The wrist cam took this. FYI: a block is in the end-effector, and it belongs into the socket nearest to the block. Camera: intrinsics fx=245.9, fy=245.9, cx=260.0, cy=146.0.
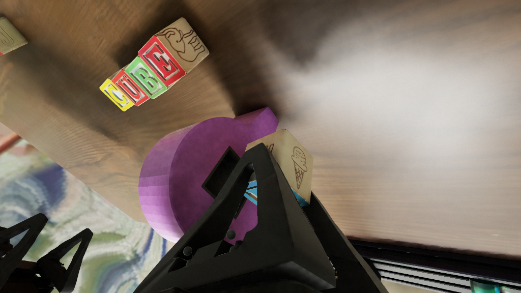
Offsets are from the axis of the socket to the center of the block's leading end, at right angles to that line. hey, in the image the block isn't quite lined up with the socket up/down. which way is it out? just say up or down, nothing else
up

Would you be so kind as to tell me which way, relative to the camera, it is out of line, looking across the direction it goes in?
Toward the camera

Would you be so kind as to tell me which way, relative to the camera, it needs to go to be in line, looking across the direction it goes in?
Away from the camera

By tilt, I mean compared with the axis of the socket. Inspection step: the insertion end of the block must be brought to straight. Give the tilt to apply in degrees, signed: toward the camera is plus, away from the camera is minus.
-3°

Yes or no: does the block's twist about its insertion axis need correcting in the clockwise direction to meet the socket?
Yes

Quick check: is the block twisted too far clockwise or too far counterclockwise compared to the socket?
counterclockwise

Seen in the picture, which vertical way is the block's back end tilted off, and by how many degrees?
Up, 10°
